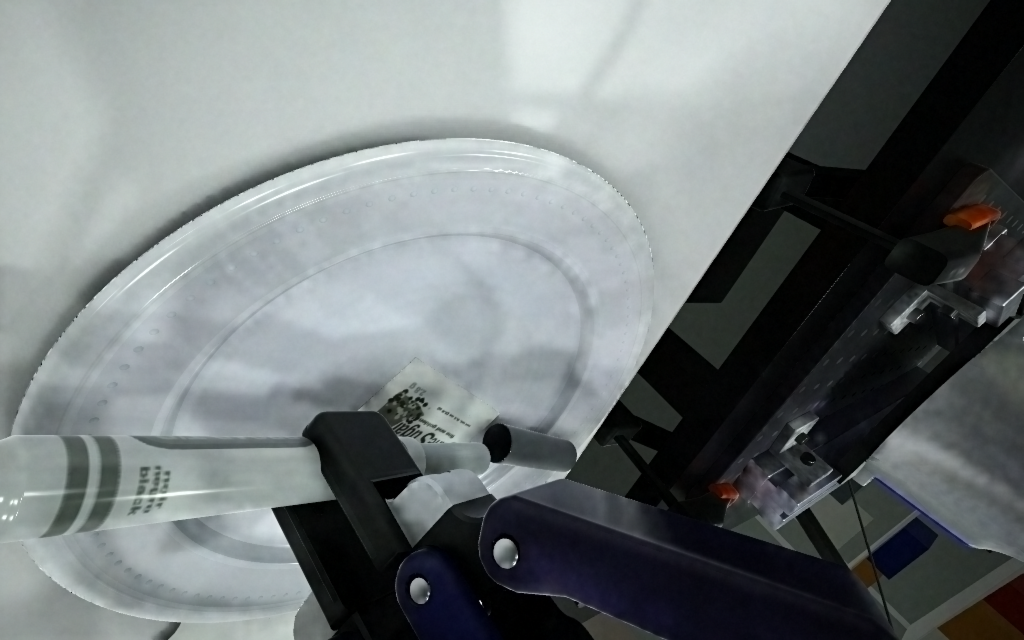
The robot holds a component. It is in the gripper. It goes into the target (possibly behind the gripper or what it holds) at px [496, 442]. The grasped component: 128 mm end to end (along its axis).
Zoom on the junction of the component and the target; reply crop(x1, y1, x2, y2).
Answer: crop(390, 350, 580, 540)
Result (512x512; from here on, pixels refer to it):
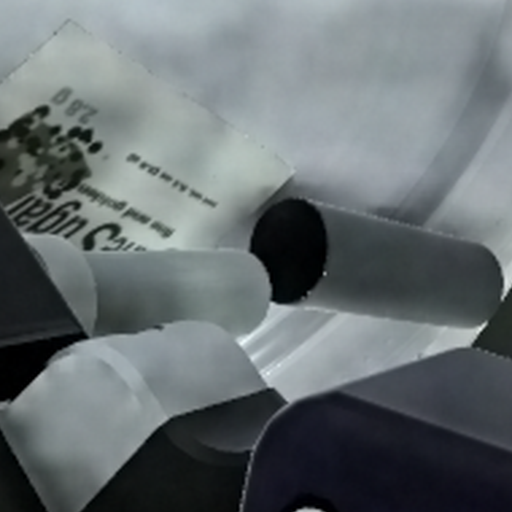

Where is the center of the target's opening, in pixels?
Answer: (287, 250)

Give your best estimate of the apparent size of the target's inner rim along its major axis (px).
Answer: 105 px

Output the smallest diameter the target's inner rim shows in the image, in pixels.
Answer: 77 px

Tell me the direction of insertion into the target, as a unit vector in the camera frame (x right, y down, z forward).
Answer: [0.62, 0.31, 0.73]

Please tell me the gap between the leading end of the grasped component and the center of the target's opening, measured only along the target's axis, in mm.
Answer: 12 mm

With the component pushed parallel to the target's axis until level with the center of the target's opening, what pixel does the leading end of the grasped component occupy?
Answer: (294, 301)

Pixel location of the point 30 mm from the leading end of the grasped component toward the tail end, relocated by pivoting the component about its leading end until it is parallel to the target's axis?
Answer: (55, 265)

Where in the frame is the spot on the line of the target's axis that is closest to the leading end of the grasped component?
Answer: (229, 238)

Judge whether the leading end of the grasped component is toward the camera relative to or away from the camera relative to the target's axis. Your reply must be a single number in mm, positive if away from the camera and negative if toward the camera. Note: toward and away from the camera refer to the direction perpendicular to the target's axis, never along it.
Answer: -3

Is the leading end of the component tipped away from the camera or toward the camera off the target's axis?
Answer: Away

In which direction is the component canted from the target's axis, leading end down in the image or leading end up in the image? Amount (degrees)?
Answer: Up, 6 degrees

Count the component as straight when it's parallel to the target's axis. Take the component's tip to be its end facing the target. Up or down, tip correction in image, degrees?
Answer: Down 6°

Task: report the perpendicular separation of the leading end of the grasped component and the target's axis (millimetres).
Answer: 7 mm
